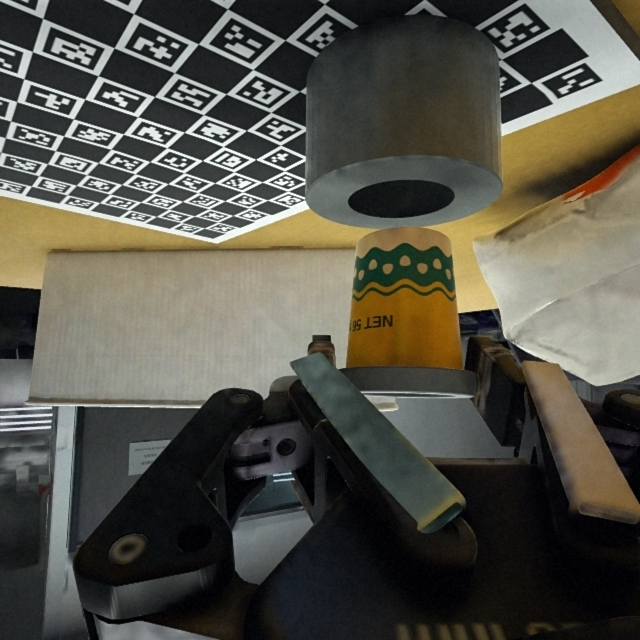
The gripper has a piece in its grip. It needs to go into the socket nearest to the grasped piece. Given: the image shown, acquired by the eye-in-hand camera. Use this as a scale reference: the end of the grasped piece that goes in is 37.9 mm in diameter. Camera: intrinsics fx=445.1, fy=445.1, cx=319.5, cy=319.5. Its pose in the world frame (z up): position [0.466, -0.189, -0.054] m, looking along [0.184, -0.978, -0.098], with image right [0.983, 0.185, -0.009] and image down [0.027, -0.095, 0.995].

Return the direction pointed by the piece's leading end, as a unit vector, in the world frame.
[0.04, -0.10, -0.99]
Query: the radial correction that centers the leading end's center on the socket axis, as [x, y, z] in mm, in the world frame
[-2.9, 5.3, 0.0]
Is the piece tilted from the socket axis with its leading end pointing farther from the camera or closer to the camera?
farther
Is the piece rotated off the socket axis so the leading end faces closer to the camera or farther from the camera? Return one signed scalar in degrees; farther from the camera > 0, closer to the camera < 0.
+6
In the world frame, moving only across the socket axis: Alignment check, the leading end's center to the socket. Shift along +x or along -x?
-x
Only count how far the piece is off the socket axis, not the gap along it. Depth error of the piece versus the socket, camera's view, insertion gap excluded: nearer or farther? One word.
farther
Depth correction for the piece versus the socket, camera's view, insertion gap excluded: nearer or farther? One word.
nearer
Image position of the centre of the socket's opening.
(400, 201)
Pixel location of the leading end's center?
(402, 244)
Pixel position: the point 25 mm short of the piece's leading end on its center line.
(402, 308)
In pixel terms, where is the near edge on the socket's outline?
(399, 179)
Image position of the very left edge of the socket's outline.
(348, 204)
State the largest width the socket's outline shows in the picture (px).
107
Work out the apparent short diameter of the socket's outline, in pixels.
38
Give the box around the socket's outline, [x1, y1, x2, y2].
[347, 179, 454, 218]
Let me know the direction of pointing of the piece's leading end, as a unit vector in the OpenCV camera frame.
[0.03, -0.98, 0.20]
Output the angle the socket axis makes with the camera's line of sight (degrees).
70
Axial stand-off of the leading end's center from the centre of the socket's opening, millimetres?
15.0 mm
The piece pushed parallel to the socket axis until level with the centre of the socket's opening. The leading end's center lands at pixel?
(402, 206)
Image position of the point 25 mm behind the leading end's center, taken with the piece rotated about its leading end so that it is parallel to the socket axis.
(403, 310)
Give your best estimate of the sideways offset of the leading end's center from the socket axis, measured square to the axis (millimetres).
6.0
